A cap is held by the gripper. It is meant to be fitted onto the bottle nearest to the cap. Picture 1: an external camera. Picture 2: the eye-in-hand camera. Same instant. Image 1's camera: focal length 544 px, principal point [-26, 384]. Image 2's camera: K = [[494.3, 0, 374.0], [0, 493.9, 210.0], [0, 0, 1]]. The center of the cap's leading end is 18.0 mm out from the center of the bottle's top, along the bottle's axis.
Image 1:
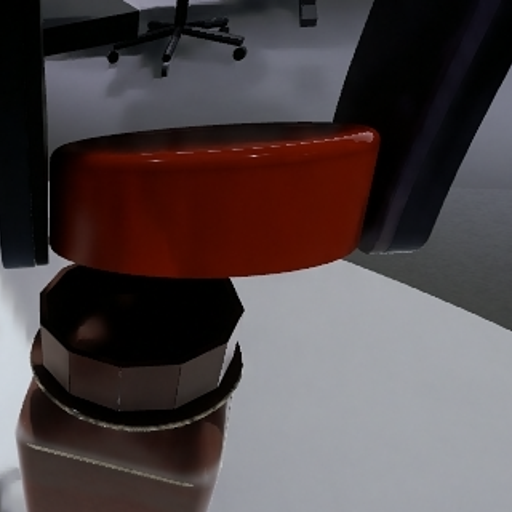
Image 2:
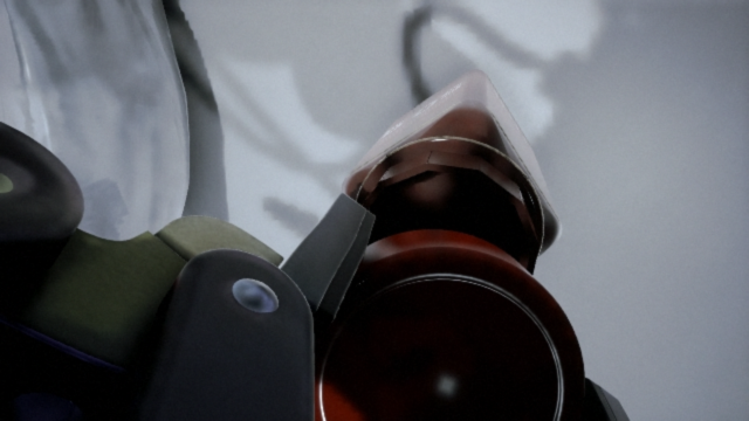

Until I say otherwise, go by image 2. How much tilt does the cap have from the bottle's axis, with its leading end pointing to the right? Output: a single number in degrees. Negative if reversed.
-9
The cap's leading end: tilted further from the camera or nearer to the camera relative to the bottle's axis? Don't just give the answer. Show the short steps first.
Leading end at [429, 352]
10 mm back along its center line: [436, 378]
If it were straight, that would be at [423, 391]
The difference has a component of 13.4 px nearer to the camera
At about 5.14 px/mm, that's 13.4 / 5.14 = 2.6 mm
Its back end leans asin(2.6 / 10) = 15° that way, so its leading end points further from the camera
=> further
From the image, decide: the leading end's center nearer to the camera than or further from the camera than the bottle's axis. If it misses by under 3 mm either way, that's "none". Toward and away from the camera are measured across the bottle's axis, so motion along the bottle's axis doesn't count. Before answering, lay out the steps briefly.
Image 2: leading end at [429, 352], bottle at [440, 254]
Image 1: leading end at [190, 237], bottle at [135, 300]
Let g be the gap along the axis, d the offset away from image 2's camera, and s the offset to the right in image 2
s ≈ 1.2 mm
In image 2 it looks 17.1 mm out along the axis: 0.44 g + 0.9 d - 0.01 s = 17.1
In image 1 it looks 10.1 mm out along the axis: 0.8 g - 0.46 d + 0.38 s = 10.1
Solving: g = 17.9 mm, d = 10.2 mm
=> further
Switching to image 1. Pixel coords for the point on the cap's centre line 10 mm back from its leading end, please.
[196, 169]
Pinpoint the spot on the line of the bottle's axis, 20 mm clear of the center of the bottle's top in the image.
[144, 203]
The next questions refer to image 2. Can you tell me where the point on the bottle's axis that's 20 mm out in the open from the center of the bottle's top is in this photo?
[430, 307]
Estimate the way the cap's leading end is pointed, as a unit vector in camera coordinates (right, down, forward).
[0.01, -0.12, 0.99]
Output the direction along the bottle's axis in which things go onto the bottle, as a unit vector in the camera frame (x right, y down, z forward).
[0.20, -0.35, 0.91]
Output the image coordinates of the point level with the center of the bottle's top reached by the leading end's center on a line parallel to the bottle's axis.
[438, 299]
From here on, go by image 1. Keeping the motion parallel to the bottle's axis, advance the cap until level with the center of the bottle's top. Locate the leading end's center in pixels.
[176, 326]
